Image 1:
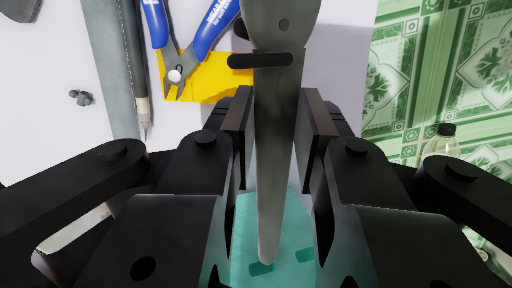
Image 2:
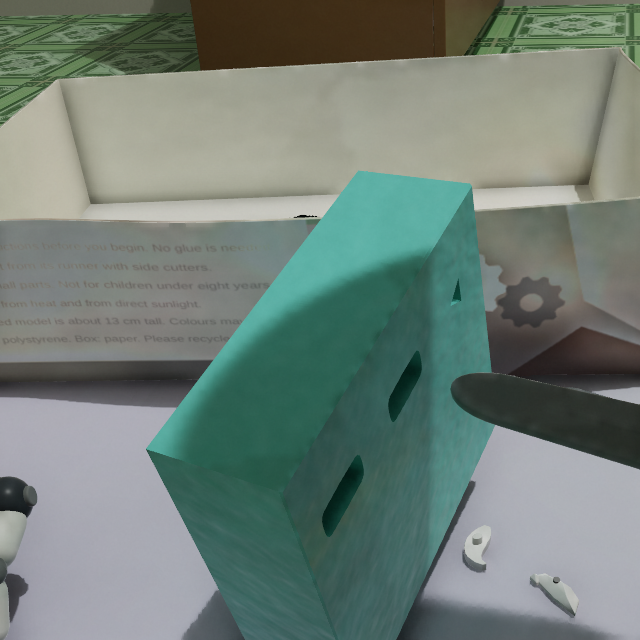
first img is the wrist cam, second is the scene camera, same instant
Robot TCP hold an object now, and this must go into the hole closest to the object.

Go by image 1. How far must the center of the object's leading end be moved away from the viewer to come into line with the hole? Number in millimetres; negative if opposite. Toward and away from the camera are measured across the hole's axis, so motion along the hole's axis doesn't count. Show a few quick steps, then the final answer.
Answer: Image 1: leading end at [267, 263], hole at [262, 267]
Image 2: leading end at [451, 386], hole at [405, 385]
Let g be the gap along the axis, d the offset away from image 1's camera, and s the offset to the right in image 1
s ≈ 3.2 mm
In image 1 it looks 2.2 mm out along the axis: 0.49 g + 0.87 d - 0.02 s = 2.2
In image 2 it looks 9.9 mm out along the axis: 0.93 g + 0.19 d - 0.31 s = 9.9
Solving: g = 12.6 mm, d = -4.5 mm
Final answer: 4.5

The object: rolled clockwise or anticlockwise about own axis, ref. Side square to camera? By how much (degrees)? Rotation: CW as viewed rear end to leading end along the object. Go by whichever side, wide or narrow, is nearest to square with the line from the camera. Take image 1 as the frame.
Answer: anticlockwise, 25°

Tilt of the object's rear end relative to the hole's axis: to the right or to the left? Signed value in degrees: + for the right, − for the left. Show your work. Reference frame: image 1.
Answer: Leading end at [267, 263]
50 mm back along its center line: [270, 201]
If it were straight, that would be at [271, 204]
The difference has a component of 0.6 px to the left
At about 2.06 px/mm, that's 0.6 / 2.06 = 0.3 mm
Its rear end leans asin(0.3 / 50) = 0° that way
Final answer: 0

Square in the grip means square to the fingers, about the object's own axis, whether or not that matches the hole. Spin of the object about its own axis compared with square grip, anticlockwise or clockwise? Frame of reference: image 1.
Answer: anticlockwise

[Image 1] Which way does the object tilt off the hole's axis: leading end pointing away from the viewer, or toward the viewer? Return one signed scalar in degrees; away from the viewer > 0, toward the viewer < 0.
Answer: -2

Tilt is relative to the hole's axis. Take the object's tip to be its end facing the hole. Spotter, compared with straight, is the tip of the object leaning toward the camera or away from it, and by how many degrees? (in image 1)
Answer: Toward the camera, 2°
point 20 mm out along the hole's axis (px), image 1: [263, 248]
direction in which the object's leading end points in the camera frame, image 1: [0.00, 0.88, 0.48]
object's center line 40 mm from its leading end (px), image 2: [635, 434]
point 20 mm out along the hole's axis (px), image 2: [486, 404]
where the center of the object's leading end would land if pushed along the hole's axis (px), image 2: [399, 374]
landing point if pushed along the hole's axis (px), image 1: [267, 274]

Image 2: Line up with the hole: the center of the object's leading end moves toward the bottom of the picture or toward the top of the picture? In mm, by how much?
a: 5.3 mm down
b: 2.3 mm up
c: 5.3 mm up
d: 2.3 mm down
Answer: d

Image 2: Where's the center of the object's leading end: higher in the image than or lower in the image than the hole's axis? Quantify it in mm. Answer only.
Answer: higher, 2.3 mm

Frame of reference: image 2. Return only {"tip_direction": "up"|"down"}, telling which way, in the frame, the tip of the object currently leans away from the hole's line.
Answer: {"tip_direction": "up"}

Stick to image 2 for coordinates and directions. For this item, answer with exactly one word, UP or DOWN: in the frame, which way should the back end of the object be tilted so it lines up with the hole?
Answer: UP
